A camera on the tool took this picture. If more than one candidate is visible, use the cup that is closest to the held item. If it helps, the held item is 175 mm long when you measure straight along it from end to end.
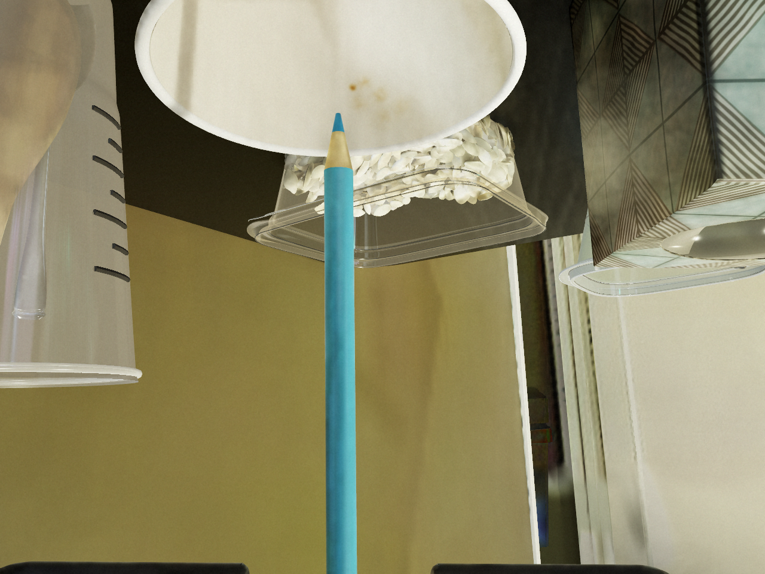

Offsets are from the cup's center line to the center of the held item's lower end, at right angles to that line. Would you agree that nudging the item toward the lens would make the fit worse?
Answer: No
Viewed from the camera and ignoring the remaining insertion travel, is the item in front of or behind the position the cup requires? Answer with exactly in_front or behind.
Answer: behind
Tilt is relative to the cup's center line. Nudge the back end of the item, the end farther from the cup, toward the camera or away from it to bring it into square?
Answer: Toward the camera
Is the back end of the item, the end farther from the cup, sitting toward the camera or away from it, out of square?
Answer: Away from it
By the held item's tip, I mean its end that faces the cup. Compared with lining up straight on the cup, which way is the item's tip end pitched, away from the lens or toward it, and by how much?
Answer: Toward the lens, 6°
